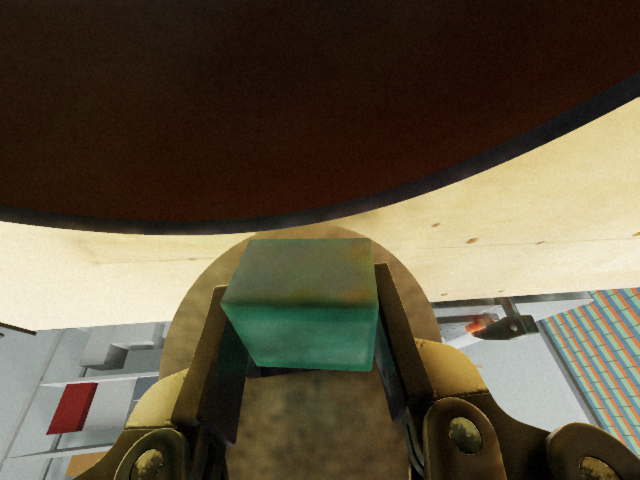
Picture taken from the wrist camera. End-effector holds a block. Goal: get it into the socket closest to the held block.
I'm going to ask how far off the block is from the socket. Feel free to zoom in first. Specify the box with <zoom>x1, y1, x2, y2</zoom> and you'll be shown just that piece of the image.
<zoom>140, 190, 420, 470</zoom>
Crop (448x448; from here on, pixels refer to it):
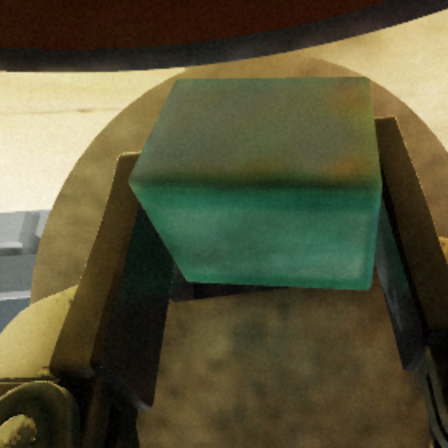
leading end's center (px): (281, 231)
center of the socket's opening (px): (256, 227)
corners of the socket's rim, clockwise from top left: (175, 182), (329, 163), (349, 280), (169, 303)
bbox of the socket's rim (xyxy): [169, 163, 349, 303]
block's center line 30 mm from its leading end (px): (266, 148)
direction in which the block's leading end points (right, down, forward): [0.08, 0.76, 0.64]
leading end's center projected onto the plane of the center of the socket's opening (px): (284, 240)
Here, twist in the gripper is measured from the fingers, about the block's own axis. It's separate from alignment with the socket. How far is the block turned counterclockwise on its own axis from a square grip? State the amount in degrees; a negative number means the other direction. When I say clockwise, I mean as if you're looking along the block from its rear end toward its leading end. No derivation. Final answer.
-9
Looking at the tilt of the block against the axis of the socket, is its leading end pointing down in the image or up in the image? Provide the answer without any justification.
down
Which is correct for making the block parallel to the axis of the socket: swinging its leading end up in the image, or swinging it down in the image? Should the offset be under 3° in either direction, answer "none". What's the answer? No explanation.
up
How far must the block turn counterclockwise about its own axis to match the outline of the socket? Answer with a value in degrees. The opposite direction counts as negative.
10
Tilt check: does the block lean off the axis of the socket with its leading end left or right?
right
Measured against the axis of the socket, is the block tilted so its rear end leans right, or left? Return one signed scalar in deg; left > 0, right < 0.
2
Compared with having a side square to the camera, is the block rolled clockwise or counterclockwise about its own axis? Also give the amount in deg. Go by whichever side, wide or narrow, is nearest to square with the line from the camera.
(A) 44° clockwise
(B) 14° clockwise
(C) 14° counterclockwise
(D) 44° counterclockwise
B
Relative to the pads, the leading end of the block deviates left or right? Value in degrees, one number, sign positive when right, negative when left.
-1
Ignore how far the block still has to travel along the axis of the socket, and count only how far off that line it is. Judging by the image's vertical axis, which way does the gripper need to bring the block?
Up
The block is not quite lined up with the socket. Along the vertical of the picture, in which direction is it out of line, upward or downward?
Downward
